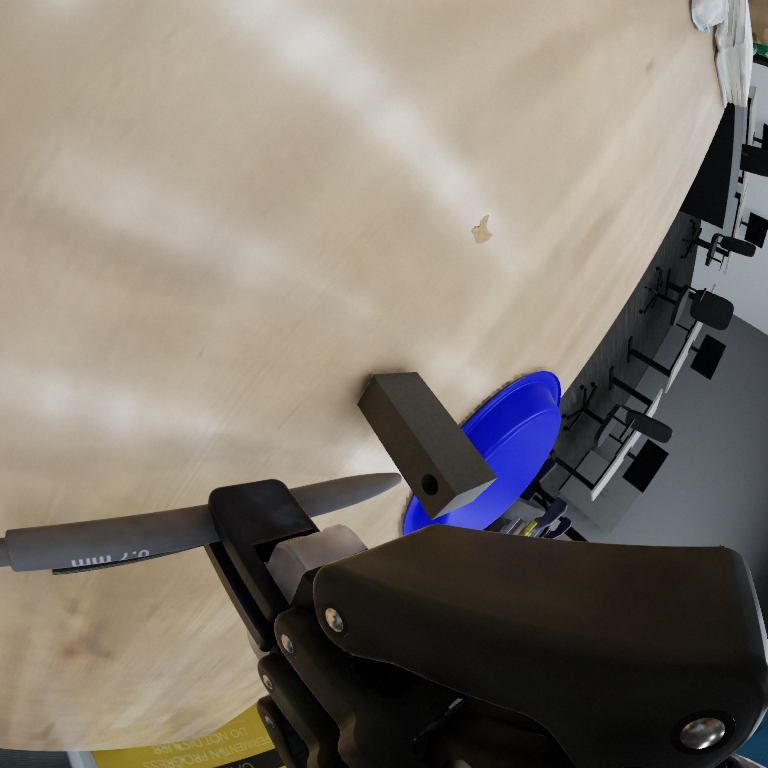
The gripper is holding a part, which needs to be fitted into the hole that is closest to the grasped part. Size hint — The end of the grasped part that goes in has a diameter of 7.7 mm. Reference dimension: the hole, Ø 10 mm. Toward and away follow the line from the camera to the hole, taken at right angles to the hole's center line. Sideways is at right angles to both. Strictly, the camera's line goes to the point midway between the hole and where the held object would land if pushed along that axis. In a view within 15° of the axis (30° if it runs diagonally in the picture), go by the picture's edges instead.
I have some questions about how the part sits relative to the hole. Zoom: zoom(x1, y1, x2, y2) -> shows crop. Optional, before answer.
zoom(330, 380, 490, 540)
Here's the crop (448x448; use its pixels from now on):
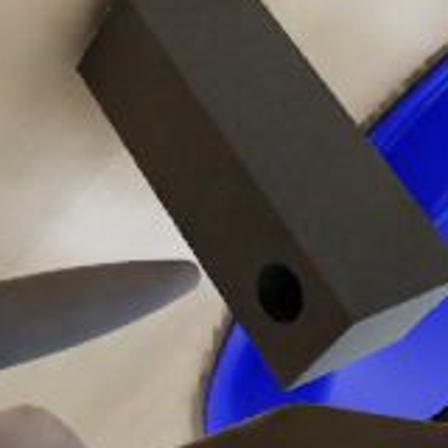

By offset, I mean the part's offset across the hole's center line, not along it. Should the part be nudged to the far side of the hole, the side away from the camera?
Yes

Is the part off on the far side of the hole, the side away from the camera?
No

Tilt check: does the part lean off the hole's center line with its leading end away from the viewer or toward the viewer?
away

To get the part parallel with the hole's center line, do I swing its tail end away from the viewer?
yes
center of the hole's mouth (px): [279, 293]
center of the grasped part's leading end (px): [191, 273]
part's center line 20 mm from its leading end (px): [90, 302]
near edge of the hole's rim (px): [301, 286]
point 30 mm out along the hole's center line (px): [130, 343]
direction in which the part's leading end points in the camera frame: [0.66, 0.00, 0.76]
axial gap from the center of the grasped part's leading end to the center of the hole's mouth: 22 mm
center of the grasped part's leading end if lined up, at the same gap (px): [172, 329]
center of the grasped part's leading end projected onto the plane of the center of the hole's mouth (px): [300, 240]
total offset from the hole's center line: 10 mm
